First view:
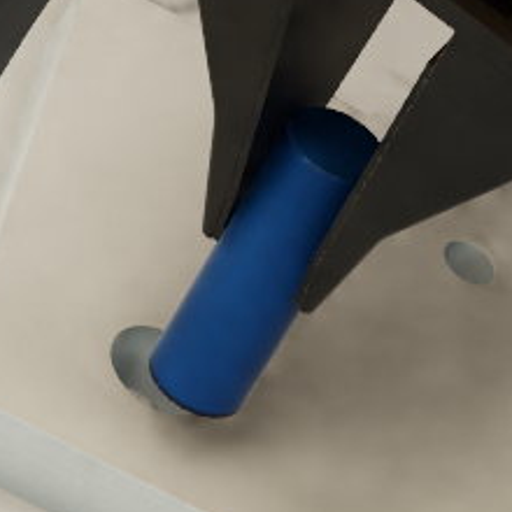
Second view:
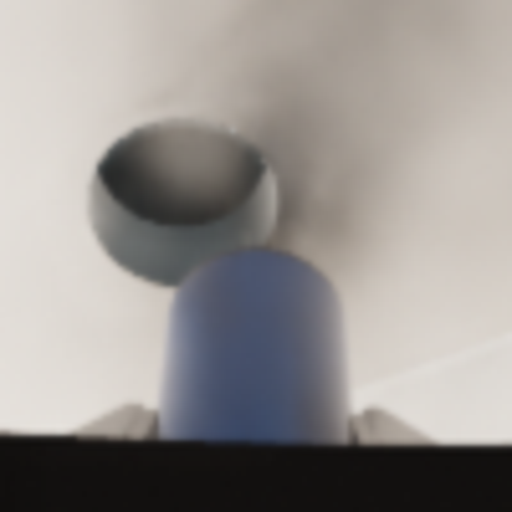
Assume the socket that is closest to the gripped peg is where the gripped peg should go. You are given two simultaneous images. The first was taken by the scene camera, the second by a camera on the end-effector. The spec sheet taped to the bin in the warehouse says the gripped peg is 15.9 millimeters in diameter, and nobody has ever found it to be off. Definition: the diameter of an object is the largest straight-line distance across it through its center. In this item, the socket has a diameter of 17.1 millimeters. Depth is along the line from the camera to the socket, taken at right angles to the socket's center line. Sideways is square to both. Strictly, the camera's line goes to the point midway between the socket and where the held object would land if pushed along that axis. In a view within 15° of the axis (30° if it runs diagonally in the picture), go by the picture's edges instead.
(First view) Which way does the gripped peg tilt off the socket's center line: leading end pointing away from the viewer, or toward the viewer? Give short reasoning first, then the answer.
If it were straight, the gripped peg would be seen about 50° from end-on
It's seen about 52° from end-on
Its rear end leans 52 - 50 = 2° away from the viewer, so its leading end points toward the viewer
So: toward
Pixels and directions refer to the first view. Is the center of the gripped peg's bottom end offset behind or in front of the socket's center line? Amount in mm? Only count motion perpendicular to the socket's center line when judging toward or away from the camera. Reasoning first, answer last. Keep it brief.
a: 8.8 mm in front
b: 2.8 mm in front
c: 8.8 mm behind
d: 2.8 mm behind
The first view: leading end at [196, 380], socket at [162, 369]
The second view: leading end at [257, 324], socket at [183, 204]
Let g be the gap along the axis, d the offset away from the first view's camera, and s the offset to the right in the first view
s ≈ 5.1 mm
In the first view it looks 1.5 mm out along the axis: 0.76 g + 0.65 d = 1.5
In the second view it looks 11.2 mm out along the axis: 0.4 g - 0.91 d - 0.11 s = 11.2
Solving: g = 9.5 mm, d = -8.8 mm
So: a
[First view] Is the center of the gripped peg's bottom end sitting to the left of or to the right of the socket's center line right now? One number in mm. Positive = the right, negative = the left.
5.1
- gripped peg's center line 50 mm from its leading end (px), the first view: [337, 144]
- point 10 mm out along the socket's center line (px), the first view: [191, 327]
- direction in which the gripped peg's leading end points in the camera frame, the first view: [-0.44, 0.67, 0.60]
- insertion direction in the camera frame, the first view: [-0.48, 0.62, 0.62]
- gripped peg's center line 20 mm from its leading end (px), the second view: [254, 429]
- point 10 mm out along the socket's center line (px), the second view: [185, 249]
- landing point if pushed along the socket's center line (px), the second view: [252, 280]
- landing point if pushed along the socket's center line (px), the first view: [168, 419]
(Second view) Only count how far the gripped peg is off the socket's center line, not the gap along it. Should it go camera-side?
Yes.
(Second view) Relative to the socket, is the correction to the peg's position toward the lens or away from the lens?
Toward the lens
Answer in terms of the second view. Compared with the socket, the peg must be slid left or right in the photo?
Left
